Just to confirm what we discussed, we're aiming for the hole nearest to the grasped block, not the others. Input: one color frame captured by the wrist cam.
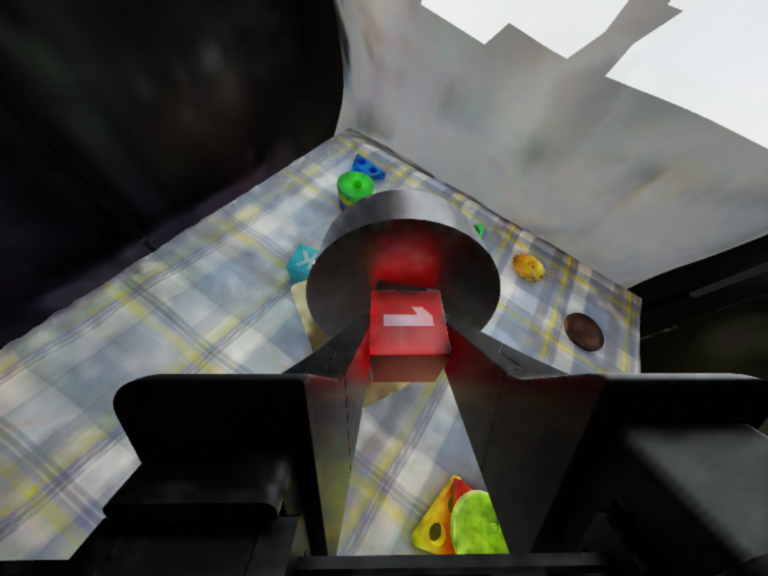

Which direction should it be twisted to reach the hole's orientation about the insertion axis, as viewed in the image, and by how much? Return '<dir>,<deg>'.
clockwise,10.6
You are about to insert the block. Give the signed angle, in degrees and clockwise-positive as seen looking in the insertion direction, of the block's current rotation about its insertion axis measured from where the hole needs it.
-10.6°
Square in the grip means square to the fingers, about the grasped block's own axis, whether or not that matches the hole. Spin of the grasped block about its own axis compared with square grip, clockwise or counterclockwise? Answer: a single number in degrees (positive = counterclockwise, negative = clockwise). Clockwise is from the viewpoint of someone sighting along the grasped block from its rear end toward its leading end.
0.0
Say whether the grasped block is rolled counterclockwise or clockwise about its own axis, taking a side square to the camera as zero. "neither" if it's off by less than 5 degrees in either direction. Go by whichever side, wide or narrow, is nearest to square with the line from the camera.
Clockwise
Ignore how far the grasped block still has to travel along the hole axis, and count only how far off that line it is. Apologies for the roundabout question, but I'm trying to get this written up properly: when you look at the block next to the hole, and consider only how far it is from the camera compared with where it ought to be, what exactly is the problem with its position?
It's too close to the camera
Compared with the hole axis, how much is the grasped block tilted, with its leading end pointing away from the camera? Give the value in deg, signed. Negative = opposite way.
-10.7
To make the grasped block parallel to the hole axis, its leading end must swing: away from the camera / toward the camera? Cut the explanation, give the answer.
Away
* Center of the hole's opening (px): [401, 308]
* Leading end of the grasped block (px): [403, 309]
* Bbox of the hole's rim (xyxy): [366, 279, 441, 332]
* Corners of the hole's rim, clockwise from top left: [377, 279], [441, 290], [421, 332], [366, 324]
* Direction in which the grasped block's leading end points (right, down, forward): [-0.01, -0.78, 0.63]
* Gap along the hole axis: 3.5 mm
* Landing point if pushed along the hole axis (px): [402, 304]
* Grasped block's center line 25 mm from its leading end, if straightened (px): [405, 354]
